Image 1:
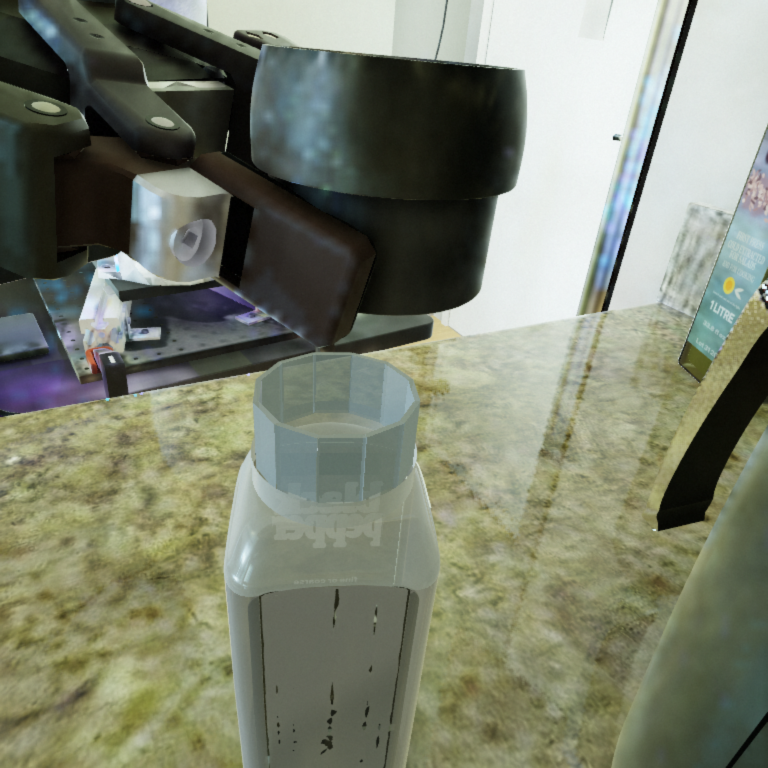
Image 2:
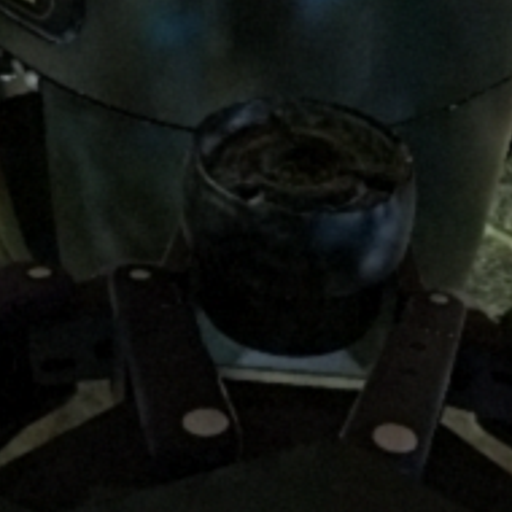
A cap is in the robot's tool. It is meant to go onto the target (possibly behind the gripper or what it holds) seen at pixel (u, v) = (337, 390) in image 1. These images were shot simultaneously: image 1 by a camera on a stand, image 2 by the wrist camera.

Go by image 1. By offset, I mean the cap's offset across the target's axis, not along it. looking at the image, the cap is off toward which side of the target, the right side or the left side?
the right side
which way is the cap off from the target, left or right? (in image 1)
right
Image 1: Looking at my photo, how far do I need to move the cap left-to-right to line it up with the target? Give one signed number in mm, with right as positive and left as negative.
-7.7 mm
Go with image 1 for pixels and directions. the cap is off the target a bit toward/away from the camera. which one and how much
away, 1.5 mm
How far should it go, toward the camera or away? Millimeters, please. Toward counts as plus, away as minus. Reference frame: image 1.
+1.5 mm
